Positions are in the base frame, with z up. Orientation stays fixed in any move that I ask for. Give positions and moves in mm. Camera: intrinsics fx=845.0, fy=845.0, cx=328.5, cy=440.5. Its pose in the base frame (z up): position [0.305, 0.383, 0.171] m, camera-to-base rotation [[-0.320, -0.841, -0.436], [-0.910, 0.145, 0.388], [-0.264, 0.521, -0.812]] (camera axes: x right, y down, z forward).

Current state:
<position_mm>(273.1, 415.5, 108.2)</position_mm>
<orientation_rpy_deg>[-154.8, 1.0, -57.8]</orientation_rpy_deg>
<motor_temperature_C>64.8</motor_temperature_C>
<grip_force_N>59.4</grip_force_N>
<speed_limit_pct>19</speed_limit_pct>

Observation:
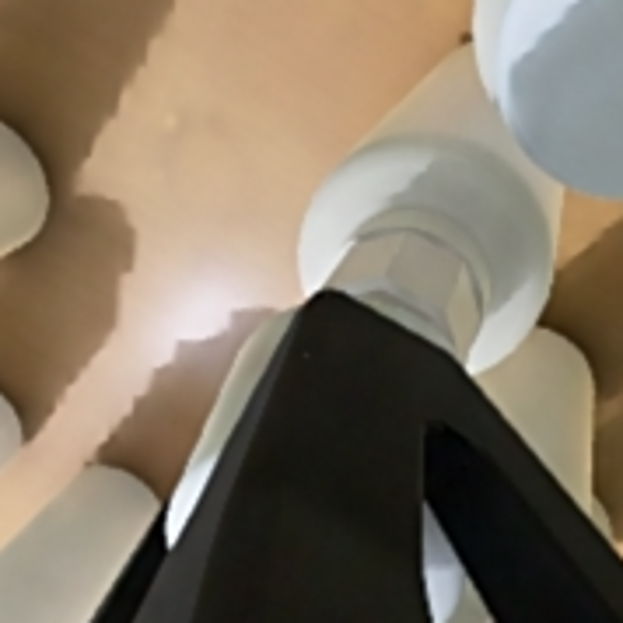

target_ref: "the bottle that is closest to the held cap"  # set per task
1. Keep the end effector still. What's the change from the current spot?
(0.0, 0.0, 0.0)
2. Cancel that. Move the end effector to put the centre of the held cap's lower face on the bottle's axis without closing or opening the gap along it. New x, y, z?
(272.7, 416.0, 108.2)
